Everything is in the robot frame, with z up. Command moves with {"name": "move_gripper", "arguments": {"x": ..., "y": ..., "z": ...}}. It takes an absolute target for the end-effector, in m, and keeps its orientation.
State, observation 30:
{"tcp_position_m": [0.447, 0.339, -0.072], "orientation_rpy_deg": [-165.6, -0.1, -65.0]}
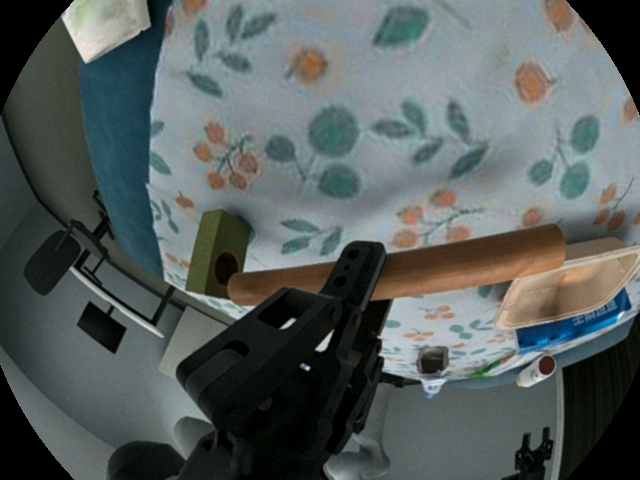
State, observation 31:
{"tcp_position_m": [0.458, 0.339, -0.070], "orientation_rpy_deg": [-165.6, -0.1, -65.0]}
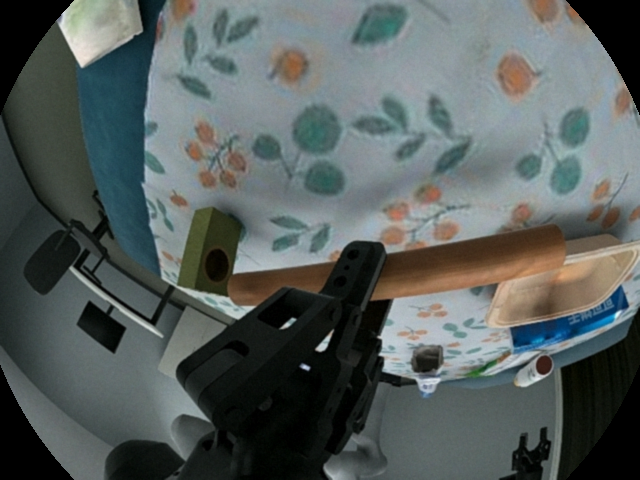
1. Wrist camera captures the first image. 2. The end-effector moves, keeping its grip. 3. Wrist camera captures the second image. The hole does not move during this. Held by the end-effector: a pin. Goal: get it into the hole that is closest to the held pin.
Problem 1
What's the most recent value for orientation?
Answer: [-165.6, -0.1, -65.0]

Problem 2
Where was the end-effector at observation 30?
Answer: [0.447, 0.339, -0.072]
